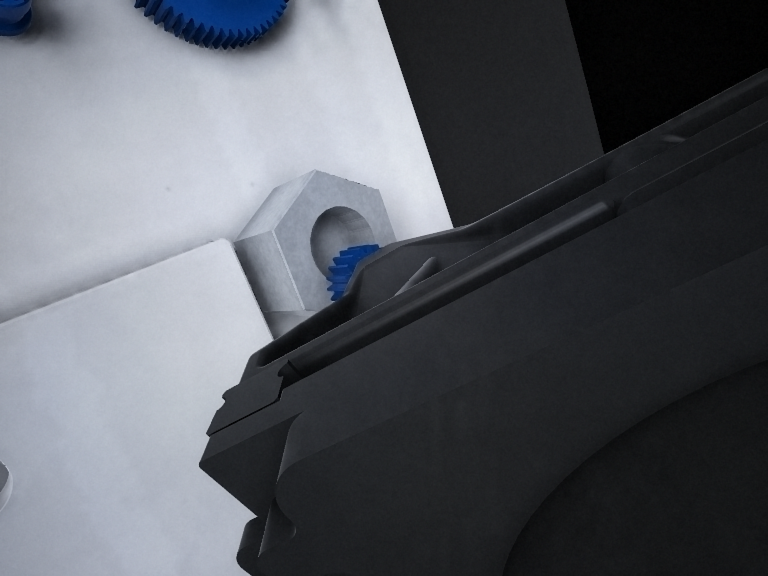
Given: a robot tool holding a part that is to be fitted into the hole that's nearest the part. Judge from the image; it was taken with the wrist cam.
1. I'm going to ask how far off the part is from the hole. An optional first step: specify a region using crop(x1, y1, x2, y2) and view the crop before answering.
crop(230, 140, 520, 430)
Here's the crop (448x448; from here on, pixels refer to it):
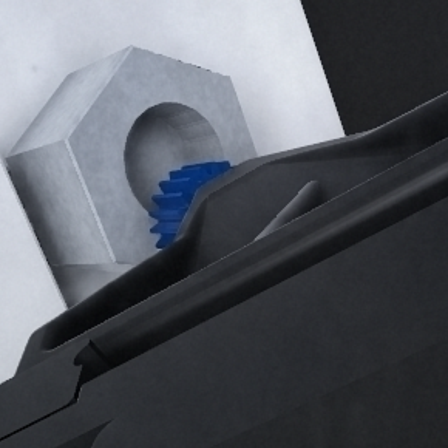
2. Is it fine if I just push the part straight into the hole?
Not yet. Move the part 11.9 mm up in the image. Then guide it straight in.
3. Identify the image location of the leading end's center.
[194, 218]
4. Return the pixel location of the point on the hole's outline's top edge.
[167, 102]
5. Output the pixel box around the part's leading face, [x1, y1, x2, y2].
[148, 165, 235, 271]
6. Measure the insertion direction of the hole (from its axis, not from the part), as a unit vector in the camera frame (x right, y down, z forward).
[-0.63, 0.05, 0.77]
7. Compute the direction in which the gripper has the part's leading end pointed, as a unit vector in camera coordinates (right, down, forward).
[-0.62, 0.02, 0.79]
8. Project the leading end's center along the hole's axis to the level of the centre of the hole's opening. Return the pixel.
[188, 218]
